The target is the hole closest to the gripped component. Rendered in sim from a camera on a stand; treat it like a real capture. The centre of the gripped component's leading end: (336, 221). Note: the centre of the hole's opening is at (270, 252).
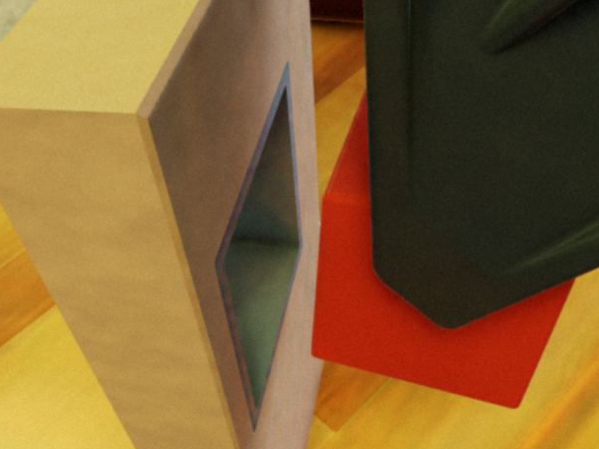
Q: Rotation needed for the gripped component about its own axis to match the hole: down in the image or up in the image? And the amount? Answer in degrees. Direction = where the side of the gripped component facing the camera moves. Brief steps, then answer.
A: Across its leading end, its midline runs from (329, 293) to (345, 133)
Matched to the hole, that would run from (332, 283) to (342, 143)
So it's rolled about 8° up in the image
So: down, 8 degrees
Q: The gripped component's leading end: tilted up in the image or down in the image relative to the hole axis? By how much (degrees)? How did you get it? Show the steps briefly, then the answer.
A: Leading end at (336, 221)
10 mm back along its center line: (406, 234)
If it were straight, that would be at (407, 228)
The difference has a component of 5.6 px down in the image
At about 6.87 px/mm, that's 5.6 / 6.87 = 0.8 mm
Its back end leans asin(0.8 / 10) = 5° that way, so its leading end points up in the image
So: up, 5 degrees
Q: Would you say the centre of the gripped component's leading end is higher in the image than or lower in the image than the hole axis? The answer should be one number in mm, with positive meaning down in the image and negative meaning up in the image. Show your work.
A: Leading end at (336, 221), hole at (270, 252)
Gap along the axis ≈ 8.0 mm
Pushed straight in, it lands at (283, 216)
Its miss has a component of 37.3 px up in the image
Scale that way ≈ 6.58 px/mm
Offset = 37.3 / 6.58 = 5.7 mm
So: -5.7
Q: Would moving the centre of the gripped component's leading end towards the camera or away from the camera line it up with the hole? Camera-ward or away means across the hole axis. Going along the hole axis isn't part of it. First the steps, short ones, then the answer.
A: Leading end at (336, 221), hole at (270, 252)
Gap along the axis ≈ 8.0 mm
Pushed straight in, it lands at (283, 216)
Its miss has a component of 8.8 px away from the camera
Scale that way ≈ 1.34 px/mm
Offset = 8.8 / 1.34 = 6.6 mm
So: towards
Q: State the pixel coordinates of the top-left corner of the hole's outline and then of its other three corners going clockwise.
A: (286, 83), (299, 246), (256, 411), (223, 261)
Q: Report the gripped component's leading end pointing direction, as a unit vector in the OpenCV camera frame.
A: [-0.90, -0.18, 0.39]
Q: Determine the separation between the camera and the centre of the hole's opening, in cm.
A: 9.5 cm
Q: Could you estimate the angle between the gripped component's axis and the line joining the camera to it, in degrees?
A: 84 degrees
